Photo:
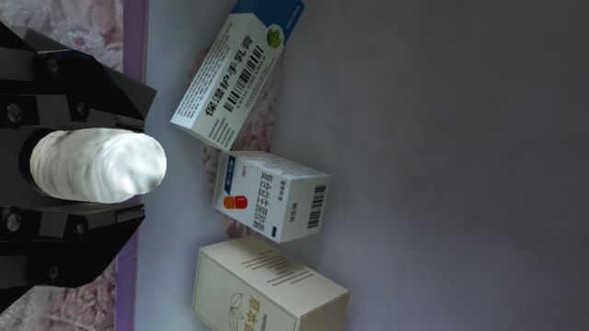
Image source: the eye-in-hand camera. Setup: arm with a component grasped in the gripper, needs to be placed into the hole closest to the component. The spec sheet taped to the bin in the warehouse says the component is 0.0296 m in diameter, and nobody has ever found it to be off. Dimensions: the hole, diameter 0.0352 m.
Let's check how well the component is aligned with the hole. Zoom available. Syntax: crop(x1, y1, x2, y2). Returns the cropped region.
crop(0, 70, 250, 320)
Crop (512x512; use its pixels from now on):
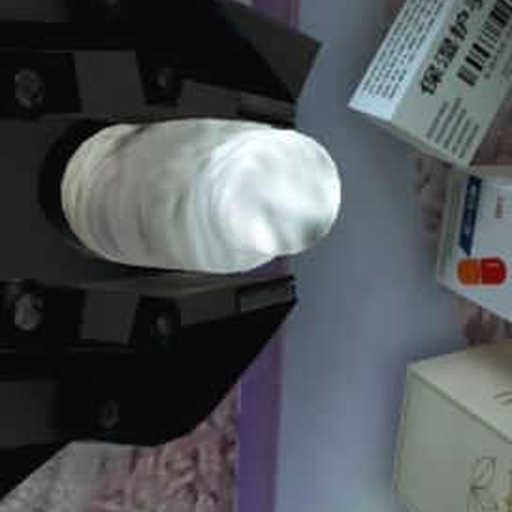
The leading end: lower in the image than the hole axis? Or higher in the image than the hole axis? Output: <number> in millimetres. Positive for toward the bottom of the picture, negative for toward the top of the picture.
0.1
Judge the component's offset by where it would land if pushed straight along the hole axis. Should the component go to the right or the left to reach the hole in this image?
The right
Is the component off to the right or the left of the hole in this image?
The left
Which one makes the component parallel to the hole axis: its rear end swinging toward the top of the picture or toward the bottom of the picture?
Down
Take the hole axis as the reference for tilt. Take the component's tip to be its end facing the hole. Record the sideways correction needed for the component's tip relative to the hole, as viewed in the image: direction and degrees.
Right, 13.8°
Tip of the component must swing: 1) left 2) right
2
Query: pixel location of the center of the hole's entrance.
[136, 184]
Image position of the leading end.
[135, 193]
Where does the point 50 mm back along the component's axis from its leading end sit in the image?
[274, 192]
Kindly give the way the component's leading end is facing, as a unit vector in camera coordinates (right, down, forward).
[-0.82, 0.00, 0.57]
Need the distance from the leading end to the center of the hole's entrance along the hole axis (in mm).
5.5 mm
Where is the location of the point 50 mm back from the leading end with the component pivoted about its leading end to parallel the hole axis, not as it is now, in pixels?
[219, 270]
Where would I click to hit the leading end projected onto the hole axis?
[143, 191]
